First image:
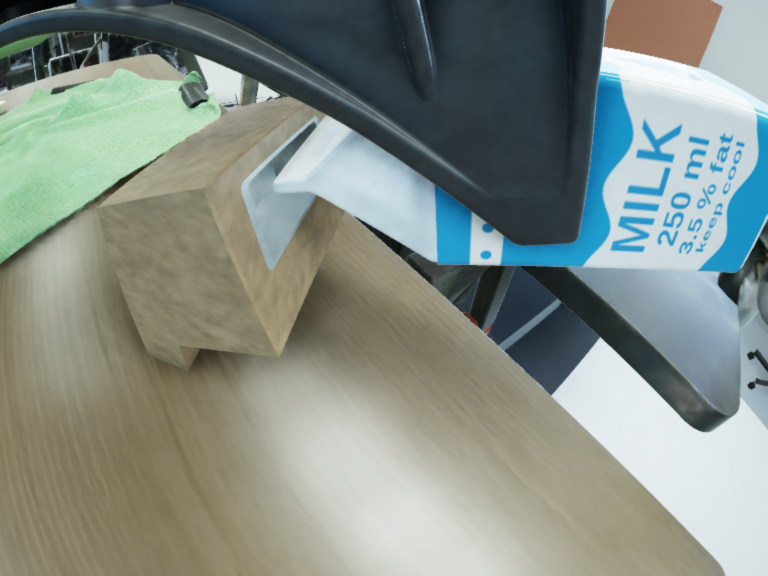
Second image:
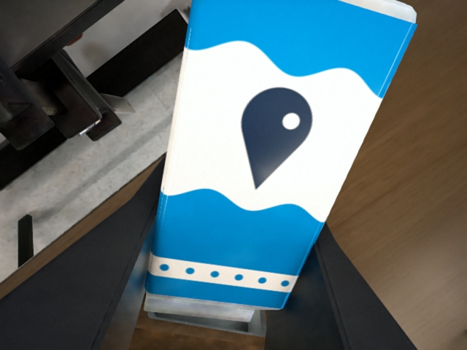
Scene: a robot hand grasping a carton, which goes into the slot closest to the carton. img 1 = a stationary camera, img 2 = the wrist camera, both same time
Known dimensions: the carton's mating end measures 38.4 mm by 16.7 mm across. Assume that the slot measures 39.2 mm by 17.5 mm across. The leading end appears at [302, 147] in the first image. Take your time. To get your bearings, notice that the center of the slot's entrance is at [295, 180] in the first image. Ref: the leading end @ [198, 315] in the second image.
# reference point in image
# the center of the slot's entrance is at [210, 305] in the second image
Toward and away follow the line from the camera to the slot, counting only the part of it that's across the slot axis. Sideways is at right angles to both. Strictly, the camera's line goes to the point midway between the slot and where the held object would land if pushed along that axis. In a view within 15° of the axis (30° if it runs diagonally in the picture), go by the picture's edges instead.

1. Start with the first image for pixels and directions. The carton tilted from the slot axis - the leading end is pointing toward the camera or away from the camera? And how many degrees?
toward, 1°
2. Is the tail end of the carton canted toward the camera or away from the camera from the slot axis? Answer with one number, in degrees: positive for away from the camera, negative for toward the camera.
1
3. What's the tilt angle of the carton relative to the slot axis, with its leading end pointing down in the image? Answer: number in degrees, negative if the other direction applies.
0
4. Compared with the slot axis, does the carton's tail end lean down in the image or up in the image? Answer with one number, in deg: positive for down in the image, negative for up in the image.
0
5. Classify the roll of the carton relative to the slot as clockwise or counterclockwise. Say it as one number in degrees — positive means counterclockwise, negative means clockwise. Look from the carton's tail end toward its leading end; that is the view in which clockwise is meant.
4
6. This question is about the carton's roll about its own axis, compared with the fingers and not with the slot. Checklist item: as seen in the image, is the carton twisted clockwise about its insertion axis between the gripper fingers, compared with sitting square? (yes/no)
No
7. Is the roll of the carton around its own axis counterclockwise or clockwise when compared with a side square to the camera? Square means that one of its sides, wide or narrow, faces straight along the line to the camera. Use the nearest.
counterclockwise
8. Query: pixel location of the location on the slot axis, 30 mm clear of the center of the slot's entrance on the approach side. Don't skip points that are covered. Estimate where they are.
[428, 173]
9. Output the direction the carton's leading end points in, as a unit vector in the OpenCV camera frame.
[-0.98, -0.01, 0.18]
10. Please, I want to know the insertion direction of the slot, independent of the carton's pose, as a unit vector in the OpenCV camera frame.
[-0.98, -0.02, 0.20]
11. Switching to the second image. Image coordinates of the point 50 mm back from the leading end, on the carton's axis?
[231, 198]
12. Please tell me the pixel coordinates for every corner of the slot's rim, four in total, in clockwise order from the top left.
[161, 278], [258, 295], [262, 334], [153, 317]
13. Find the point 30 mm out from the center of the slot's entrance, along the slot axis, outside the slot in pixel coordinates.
[230, 245]
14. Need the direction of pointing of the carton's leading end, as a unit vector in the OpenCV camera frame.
[-0.24, 0.85, 0.47]
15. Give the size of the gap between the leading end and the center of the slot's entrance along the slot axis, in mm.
1.6 mm
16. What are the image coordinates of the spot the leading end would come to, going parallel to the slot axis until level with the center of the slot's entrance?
[197, 318]
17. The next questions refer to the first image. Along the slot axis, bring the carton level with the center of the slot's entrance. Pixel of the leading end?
[296, 147]
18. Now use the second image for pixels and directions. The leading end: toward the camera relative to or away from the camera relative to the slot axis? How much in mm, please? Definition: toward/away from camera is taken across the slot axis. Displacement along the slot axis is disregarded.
toward, 7.2 mm
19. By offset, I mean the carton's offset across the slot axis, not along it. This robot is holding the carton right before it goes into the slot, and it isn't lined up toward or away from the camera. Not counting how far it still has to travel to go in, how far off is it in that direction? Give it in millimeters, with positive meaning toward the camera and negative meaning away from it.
+7.2 mm
